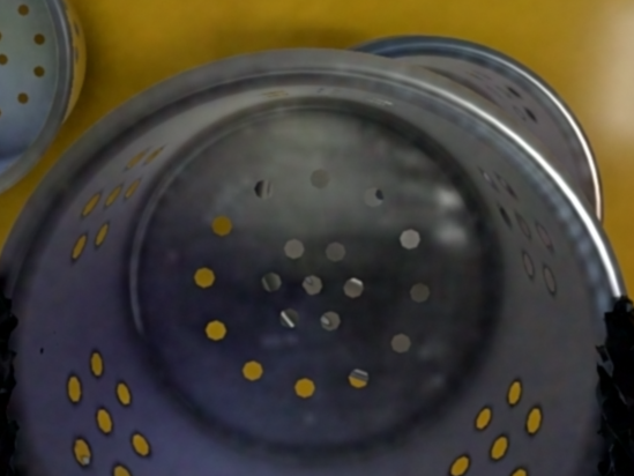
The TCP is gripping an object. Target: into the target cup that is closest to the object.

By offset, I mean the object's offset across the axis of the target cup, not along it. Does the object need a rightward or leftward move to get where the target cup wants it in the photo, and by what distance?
Rightward, 21.3 mm
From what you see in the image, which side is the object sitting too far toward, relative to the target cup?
The left
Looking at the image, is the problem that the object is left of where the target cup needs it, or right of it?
It's left of it.
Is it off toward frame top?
No
